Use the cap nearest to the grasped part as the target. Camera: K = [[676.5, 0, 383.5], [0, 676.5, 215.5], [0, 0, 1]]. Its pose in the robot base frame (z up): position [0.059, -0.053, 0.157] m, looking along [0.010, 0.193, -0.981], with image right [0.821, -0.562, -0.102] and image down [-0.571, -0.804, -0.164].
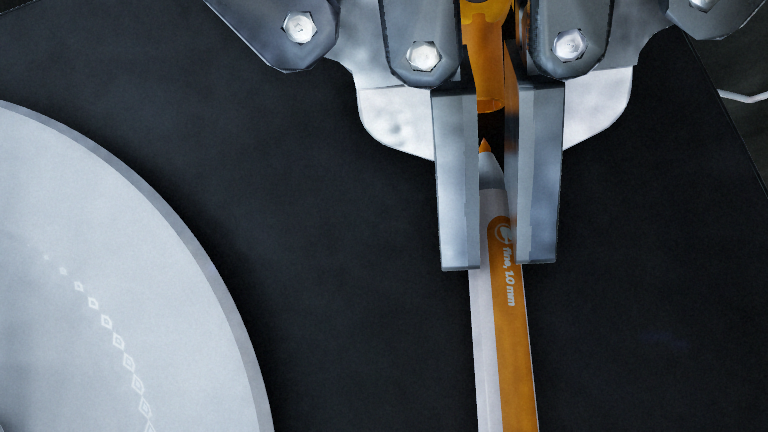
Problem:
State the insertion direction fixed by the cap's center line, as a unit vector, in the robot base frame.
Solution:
[0.55, 0.84, 0.00]
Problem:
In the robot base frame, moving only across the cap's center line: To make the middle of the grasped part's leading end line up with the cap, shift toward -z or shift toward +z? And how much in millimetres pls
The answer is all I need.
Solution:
+z, 0.5 mm
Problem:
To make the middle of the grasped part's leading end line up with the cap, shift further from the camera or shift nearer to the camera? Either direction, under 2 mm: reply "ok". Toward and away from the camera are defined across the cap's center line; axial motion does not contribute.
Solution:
ok
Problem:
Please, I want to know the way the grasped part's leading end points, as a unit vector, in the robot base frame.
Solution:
[0.51, 0.80, -0.32]
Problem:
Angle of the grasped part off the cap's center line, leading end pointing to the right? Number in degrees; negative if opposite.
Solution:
-2
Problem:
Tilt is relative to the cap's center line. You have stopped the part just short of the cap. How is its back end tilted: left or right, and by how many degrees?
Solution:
Right, 2°
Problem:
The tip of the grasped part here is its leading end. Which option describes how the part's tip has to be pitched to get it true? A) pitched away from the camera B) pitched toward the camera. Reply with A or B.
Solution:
B
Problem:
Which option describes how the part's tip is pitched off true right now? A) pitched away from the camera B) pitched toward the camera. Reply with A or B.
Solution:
A
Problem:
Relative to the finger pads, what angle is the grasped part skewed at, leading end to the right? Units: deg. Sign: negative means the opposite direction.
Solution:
0
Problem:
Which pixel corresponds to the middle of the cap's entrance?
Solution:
[481, 105]
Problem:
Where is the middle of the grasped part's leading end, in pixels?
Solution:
[483, 137]
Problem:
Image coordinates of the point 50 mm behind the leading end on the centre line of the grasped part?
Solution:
[503, 362]
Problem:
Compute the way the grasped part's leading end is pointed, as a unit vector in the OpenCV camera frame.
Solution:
[0.00, -0.88, 0.47]
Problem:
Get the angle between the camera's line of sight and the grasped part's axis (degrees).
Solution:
56°
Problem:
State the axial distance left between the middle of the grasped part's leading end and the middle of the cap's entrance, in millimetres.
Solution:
6.9 mm
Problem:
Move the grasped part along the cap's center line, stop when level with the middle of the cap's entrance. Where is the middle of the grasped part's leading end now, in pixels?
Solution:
[482, 106]
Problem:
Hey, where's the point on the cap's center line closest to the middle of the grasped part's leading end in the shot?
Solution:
[482, 136]
